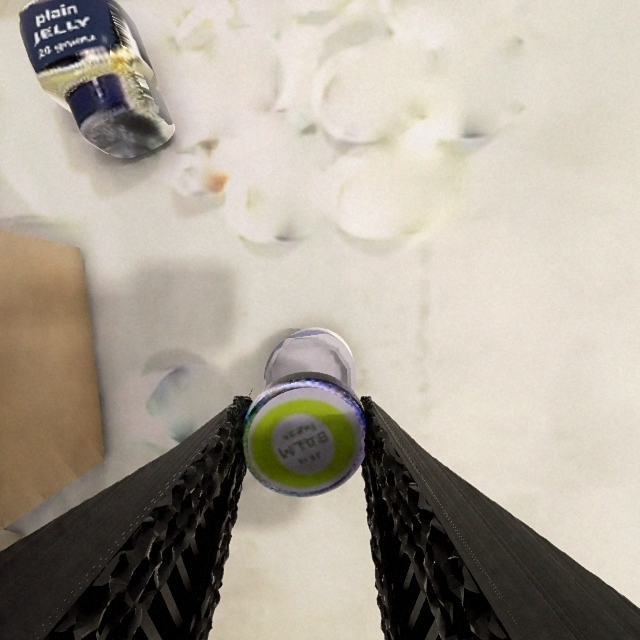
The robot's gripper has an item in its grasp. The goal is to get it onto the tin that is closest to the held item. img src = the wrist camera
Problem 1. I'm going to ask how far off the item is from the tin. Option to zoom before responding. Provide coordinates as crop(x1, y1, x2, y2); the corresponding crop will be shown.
crop(210, 310, 470, 570)
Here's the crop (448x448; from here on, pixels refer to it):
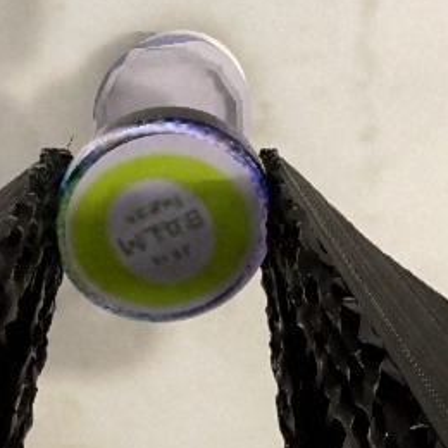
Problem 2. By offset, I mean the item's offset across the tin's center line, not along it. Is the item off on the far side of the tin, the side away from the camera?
Yes
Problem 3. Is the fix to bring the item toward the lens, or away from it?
Toward the lens, 10.2 mm.
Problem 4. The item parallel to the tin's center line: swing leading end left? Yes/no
No
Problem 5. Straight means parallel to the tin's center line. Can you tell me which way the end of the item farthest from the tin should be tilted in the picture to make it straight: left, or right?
Left
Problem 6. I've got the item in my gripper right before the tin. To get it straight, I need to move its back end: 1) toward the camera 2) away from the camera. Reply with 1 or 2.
1
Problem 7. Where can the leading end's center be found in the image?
[164, 206]
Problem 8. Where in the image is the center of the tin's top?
[168, 123]
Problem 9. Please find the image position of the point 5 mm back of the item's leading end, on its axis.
[163, 222]
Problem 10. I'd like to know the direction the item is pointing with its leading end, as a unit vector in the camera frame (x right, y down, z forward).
[-0.02, -0.17, 0.99]
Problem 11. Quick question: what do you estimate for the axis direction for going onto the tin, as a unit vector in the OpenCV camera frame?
[0.07, -0.06, 1.00]
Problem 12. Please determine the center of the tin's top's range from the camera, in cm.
11.1 cm
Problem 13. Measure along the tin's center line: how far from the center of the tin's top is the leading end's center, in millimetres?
18.6 mm
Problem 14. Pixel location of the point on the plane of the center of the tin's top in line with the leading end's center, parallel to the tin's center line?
[173, 169]
